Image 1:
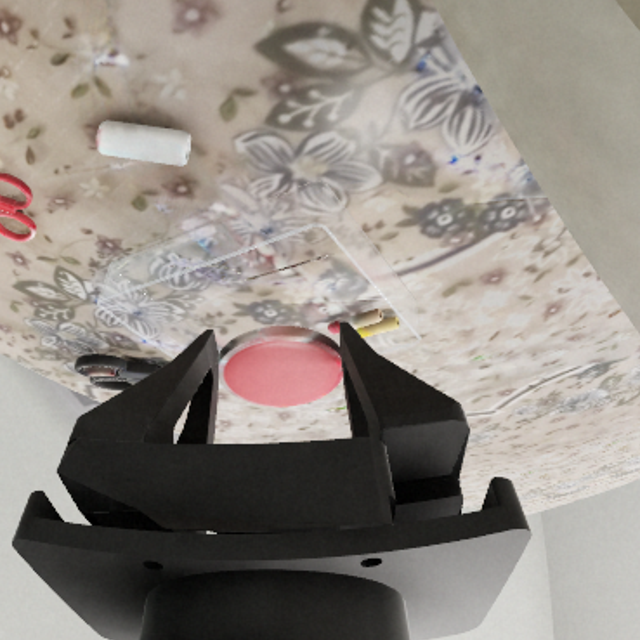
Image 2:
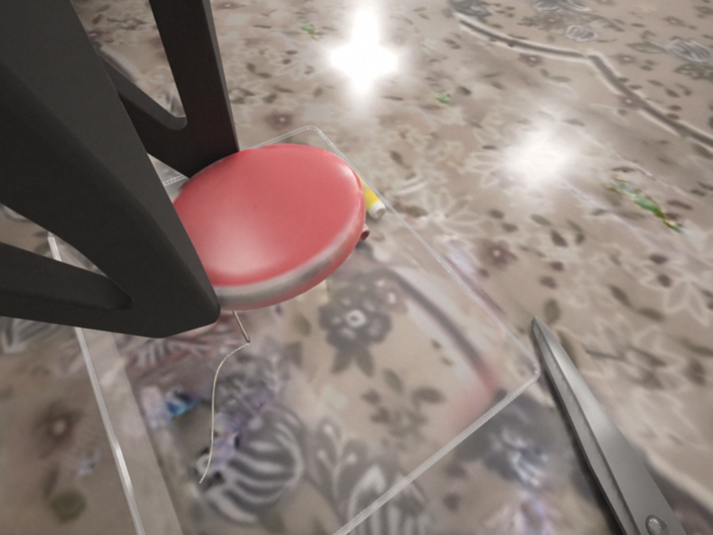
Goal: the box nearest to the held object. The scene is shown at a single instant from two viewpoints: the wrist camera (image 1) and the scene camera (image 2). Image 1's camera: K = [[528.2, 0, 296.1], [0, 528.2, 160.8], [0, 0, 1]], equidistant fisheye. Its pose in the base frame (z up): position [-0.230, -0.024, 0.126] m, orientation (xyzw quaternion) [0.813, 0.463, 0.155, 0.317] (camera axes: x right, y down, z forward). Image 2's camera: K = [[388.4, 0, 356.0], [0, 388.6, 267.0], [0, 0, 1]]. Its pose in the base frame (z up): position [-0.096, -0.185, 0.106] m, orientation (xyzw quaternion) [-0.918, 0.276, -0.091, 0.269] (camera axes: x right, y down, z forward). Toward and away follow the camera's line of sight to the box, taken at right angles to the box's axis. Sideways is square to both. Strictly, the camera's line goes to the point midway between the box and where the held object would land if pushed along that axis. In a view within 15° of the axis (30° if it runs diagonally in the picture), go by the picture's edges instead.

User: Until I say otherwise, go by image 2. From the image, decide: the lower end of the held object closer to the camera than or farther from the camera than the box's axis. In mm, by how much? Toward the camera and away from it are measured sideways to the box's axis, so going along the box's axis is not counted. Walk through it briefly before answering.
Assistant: Image 2: leading end at (263, 224), box at (271, 293)
Image 1: leading end at (280, 363), box at (258, 327)
Let g be the gap along the axis, d the offset away from image 2's camera, and s the offset to the right in image 2
s ≈ 3.0 mm
In image 2 it looks 15.6 mm out along the axis: 0.52 g + 0.86 d - 0.03 s = 15.6
In image 1 it looks 12.8 mm out along the axis: 0.86 g - 0.21 d + 0.46 s = 12.8
Solving: g = 15.5 mm, d = 8.9 mm
Answer: 8.9 mm farther
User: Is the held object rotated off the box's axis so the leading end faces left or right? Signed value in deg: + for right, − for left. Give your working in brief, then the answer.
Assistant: Leading end at (263, 224)
10 mm back along its center line: (247, 190)
If it were straight, that would be at (254, 193)
The difference has a component of 5.9 px left
At about 4.9 px/mm, that's 5.9 / 4.9 = 1.2 mm
Its back end leans asin(1.2 / 10) = 7° that way, so its leading end points right
Answer: 7
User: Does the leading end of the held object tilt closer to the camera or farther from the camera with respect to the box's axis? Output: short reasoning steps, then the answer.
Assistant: If it were straight, the held object would be seen about 41° from end-on
It's seen about 49° from end-on
Its back end leans 49 - 41 = 8° farther from the camera, so its leading end points closer to the camera
Answer: Closer
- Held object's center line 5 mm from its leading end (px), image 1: (281, 374)
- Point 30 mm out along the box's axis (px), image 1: (252, 397)
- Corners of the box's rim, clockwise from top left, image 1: (95, 303), (320, 224), (421, 341), (222, 388)
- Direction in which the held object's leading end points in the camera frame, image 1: [-0.05, -0.53, 0.84]
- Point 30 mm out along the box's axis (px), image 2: (244, 213)
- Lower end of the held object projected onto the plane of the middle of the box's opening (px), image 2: (274, 261)
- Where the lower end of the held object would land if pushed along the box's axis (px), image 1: (283, 328)
